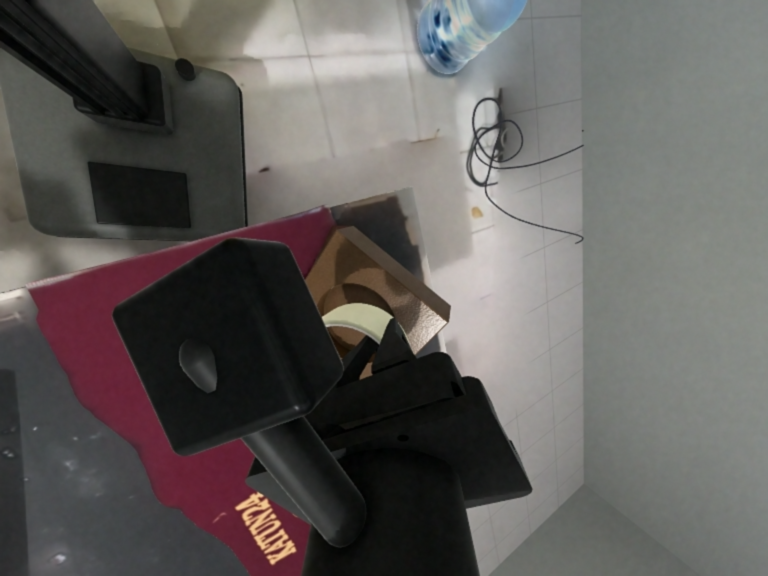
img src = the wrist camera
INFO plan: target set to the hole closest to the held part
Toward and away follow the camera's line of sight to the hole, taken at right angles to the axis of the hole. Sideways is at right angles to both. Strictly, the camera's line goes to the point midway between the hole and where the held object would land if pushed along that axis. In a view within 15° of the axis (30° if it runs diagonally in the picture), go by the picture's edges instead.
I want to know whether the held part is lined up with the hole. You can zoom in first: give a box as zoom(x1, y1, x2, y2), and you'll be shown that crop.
zoom(280, 220, 510, 450)
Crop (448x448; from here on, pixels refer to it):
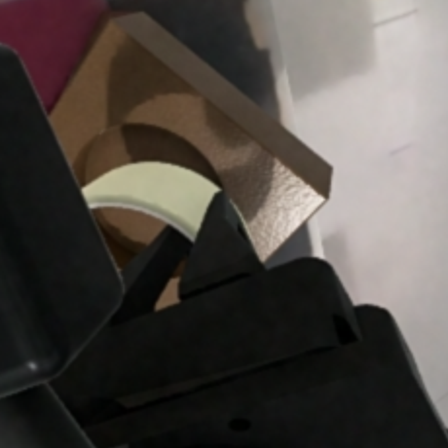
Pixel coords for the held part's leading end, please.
[156, 258]
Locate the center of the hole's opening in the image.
[144, 204]
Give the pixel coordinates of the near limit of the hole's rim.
[191, 143]
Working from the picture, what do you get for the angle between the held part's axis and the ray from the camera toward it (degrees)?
28
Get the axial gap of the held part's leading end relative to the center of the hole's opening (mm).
48.3
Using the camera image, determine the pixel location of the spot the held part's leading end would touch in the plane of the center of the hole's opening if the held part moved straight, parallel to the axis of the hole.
[189, 210]
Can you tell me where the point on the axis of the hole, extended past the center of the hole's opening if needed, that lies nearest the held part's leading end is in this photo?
[104, 250]
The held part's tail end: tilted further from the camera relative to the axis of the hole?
no
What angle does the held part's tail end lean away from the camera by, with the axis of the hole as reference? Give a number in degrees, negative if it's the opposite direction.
-9
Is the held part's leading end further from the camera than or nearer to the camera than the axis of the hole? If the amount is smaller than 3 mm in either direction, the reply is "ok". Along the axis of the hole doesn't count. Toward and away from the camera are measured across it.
nearer
